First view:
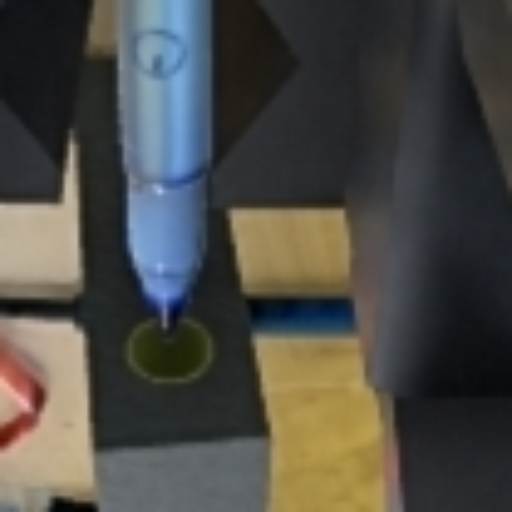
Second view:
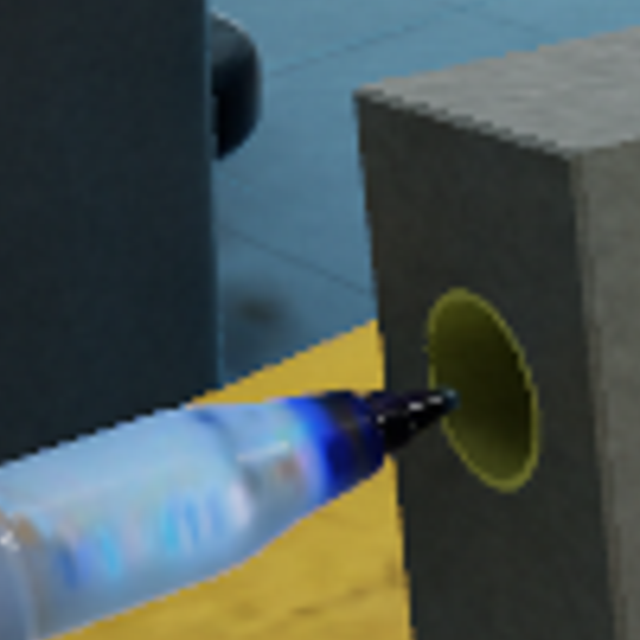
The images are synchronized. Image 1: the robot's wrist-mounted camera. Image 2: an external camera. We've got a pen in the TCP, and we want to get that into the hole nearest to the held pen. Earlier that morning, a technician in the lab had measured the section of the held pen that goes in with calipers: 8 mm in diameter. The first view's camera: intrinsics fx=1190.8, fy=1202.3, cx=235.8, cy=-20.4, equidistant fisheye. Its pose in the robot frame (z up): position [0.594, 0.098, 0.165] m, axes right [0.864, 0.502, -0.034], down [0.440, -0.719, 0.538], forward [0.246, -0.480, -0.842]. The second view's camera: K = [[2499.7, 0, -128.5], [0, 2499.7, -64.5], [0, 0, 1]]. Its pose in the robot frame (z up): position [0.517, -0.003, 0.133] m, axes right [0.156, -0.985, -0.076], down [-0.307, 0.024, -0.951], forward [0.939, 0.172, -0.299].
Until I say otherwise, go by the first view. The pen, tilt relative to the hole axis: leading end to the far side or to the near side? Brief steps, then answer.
If it were straight, the pen would be seen about 40° from end-on
It's seen about 46° from end-on
Its rear end leans 46 - 40 = 6° to the far side, so its leading end points to the near side
Answer: near side
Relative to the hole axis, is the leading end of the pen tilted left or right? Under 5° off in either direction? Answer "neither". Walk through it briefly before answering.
Leading end at (169, 341)
30 mm back along its center line: (167, 149)
If it were straight, that would be at (164, 165)
The difference has a component of 3.6 px right
At about 8.91 px/mm, that's 3.6 / 8.91 = 0.4 mm
Its rear end leans asin(0.4 / 30) = 1° that way, so its leading end points left
Answer: neither
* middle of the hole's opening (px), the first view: (170, 349)
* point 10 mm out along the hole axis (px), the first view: (168, 297)
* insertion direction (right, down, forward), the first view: [-0.02, 0.84, 0.54]
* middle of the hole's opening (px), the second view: (480, 389)
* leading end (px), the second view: (456, 396)
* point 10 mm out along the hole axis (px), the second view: (321, 431)
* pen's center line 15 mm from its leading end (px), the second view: (214, 484)
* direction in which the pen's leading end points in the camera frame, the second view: [0.93, -0.26, 0.27]
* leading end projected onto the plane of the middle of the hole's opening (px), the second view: (481, 389)
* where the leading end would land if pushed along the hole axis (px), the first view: (169, 349)
